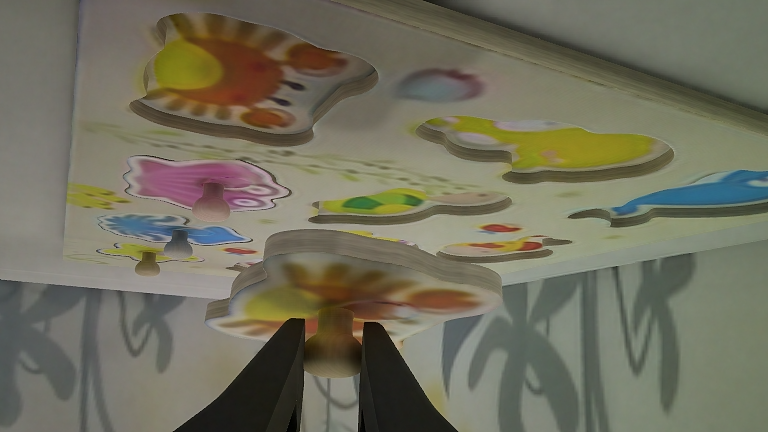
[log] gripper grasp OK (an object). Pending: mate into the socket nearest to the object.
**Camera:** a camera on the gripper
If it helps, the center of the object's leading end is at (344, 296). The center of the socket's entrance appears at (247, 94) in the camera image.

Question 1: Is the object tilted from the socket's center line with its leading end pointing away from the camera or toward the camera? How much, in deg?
away, 11.0 deg

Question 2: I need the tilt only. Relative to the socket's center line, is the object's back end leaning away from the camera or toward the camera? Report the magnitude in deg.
toward, 11.0 deg

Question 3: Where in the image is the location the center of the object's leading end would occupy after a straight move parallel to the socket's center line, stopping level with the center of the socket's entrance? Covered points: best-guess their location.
(356, 86)

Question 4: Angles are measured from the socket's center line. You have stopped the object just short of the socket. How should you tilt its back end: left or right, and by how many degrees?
Right, 1.8°

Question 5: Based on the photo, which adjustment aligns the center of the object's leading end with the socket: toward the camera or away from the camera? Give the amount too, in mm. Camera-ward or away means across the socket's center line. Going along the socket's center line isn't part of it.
away, 10.2 mm

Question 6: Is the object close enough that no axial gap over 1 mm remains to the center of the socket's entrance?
no

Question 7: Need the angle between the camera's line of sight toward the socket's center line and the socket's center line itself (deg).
66.0 deg

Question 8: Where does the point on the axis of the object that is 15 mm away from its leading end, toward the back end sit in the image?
(338, 375)

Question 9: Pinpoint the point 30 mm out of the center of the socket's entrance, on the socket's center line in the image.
(233, 227)

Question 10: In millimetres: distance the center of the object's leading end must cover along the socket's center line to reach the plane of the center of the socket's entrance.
44.2 mm
